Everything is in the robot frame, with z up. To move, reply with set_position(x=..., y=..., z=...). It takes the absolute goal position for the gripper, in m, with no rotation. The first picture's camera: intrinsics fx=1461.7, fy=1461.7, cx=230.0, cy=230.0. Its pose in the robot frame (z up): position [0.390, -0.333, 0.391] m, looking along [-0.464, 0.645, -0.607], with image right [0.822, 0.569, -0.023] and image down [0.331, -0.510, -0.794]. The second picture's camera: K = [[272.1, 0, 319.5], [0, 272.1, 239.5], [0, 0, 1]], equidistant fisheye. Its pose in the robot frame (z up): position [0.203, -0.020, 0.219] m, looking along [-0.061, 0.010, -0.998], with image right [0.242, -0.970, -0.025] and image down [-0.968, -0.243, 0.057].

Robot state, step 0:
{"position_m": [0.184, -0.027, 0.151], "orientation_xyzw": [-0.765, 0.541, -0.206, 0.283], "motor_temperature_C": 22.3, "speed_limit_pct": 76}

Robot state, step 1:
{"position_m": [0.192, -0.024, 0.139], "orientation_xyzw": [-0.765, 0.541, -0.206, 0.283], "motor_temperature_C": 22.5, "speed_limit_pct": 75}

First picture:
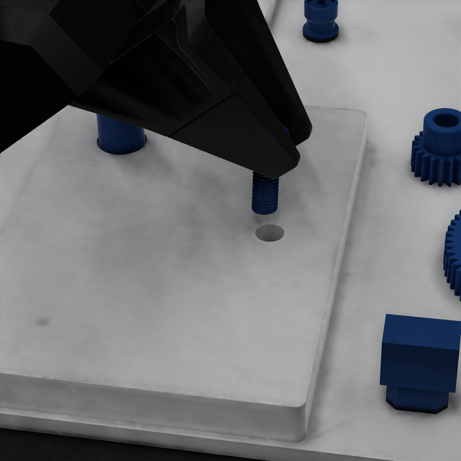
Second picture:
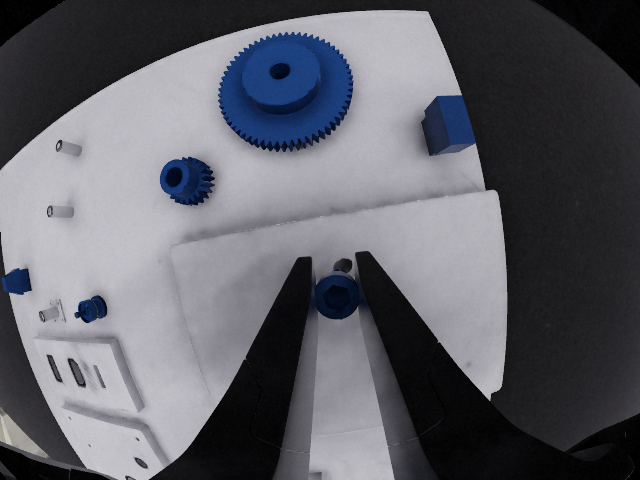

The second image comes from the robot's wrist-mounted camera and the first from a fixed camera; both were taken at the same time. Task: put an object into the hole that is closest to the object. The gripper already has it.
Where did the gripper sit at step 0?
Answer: [0.184, -0.027, 0.151]
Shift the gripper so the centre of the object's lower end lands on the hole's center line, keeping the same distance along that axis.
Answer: set_position(x=0.195, y=-0.026, z=0.139)
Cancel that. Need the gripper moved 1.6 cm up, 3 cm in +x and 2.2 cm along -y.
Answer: set_position(x=0.222, y=-0.046, z=0.155)
